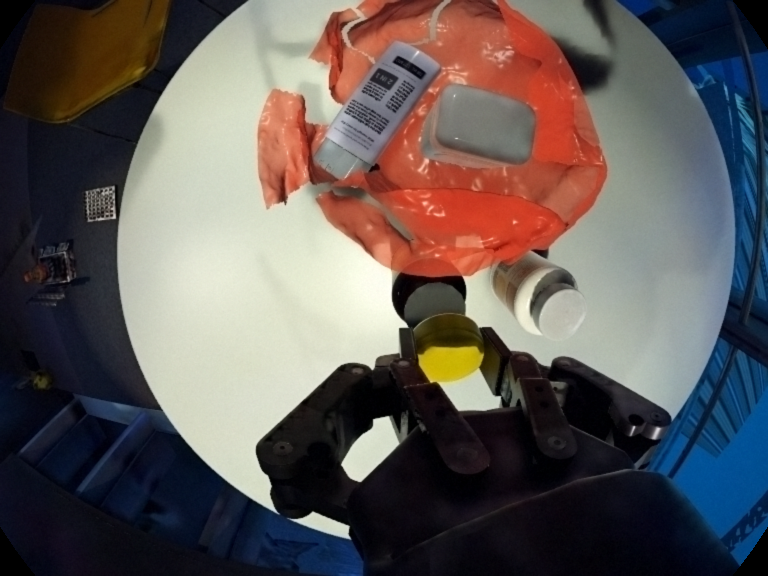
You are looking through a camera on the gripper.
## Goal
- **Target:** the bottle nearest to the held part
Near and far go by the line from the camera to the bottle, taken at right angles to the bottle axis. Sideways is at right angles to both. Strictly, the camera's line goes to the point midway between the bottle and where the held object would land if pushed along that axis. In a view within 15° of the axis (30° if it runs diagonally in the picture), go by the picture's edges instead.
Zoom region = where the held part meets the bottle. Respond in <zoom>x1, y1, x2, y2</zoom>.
<zoom>380, 240, 520, 380</zoom>
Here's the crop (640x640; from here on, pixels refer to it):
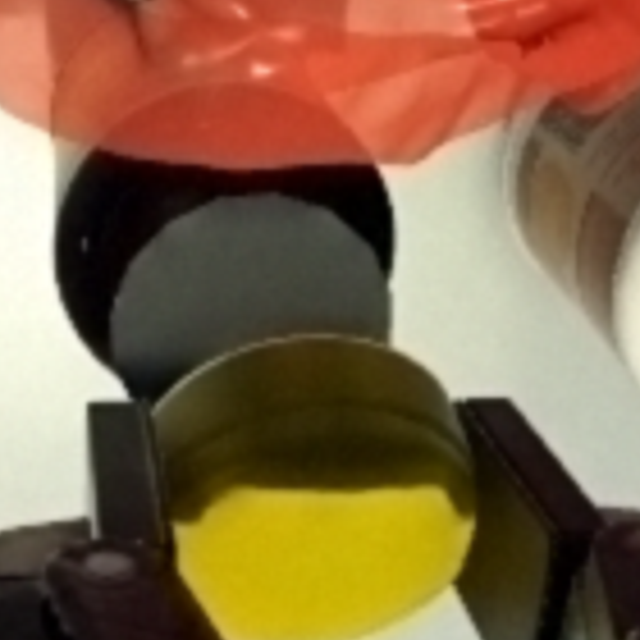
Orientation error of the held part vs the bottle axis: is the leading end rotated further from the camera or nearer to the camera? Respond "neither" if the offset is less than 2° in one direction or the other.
Nearer
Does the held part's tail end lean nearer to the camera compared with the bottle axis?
No
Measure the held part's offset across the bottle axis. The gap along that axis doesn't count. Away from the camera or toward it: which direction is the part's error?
Away from the camera.
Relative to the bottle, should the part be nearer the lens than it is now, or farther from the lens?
Nearer
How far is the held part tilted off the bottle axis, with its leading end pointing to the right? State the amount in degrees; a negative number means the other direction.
6
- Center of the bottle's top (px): [253, 331]
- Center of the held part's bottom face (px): [296, 458]
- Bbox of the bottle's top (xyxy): [109, 194, 392, 458]
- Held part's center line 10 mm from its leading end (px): [308, 520]
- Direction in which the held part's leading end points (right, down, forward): [0.00, -0.60, 0.80]
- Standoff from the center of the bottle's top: 12.7 mm
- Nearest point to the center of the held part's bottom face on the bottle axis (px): [267, 375]
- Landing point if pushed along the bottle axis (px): [281, 410]
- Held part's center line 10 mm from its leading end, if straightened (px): [310, 500]
